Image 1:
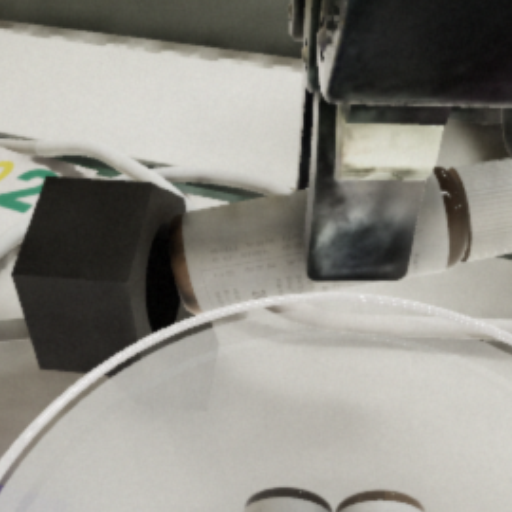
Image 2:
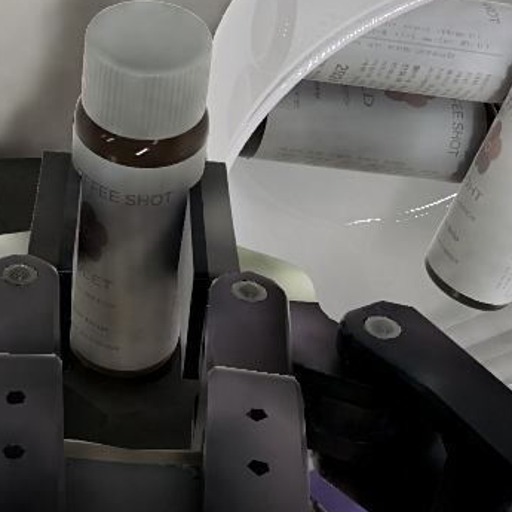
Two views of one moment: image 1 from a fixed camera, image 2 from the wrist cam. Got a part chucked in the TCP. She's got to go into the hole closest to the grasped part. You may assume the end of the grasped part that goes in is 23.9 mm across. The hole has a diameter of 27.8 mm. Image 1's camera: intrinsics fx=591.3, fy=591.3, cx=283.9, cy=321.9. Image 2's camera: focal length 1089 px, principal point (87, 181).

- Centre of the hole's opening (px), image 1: (165, 281)
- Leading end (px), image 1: (180, 266)
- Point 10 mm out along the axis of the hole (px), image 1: (207, 284)
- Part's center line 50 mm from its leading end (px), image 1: (394, 226)
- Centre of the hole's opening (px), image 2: (118, 336)
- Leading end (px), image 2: (121, 335)
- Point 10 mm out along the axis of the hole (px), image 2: (131, 302)
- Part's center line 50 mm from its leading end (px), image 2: (138, 160)
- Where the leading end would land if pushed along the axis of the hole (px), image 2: (116, 349)
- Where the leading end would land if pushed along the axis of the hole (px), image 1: (163, 264)

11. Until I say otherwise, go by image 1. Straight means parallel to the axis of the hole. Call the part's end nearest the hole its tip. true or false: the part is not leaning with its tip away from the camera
true

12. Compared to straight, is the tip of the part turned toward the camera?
Yes

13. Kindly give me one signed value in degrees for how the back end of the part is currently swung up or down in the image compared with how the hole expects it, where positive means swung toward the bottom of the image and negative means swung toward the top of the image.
-14°

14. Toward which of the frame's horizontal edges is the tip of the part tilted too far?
Toward the bottom edge

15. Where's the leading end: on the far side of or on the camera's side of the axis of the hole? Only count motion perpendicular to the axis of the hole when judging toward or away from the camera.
Camera's side

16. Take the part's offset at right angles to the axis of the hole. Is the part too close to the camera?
Yes.

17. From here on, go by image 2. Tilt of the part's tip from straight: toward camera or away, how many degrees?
Away, 12°

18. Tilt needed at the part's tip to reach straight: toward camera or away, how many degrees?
Toward, 12°
